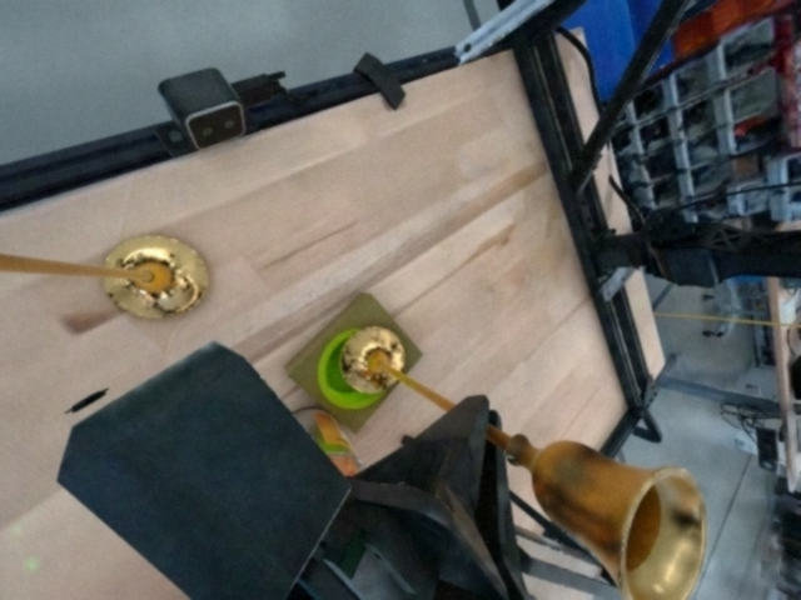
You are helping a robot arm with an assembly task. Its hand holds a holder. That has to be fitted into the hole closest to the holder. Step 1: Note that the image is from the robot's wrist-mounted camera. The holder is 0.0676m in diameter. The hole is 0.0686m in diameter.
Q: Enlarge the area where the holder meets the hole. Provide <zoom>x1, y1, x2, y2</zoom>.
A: <zoom>300, 230, 660, 590</zoom>
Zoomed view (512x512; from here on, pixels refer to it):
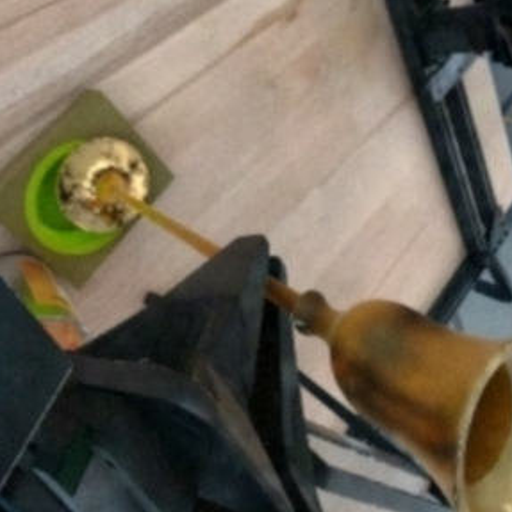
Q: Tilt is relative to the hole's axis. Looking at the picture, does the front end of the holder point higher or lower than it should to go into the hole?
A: lower
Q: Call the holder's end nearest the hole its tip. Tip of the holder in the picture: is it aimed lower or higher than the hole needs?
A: lower
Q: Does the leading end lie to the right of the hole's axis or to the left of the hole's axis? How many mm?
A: 13.0 mm right
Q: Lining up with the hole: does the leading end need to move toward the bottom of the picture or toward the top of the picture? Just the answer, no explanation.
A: Down
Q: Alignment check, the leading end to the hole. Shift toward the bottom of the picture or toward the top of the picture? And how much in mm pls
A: 8.9 mm down
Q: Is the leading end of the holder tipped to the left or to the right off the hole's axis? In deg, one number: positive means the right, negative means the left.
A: 6
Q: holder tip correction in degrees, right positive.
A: -6
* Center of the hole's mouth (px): (84, 196)
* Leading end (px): (103, 183)
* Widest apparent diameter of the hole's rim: 99 px
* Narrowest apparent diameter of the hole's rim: 87 px
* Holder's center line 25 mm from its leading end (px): (113, 190)
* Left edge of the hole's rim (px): (35, 203)
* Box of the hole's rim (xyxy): [35, 149, 127, 244]
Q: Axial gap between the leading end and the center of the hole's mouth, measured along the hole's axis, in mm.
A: Hard to tell from this far: roughly 0 to 18 mm. A closer look would settle it.
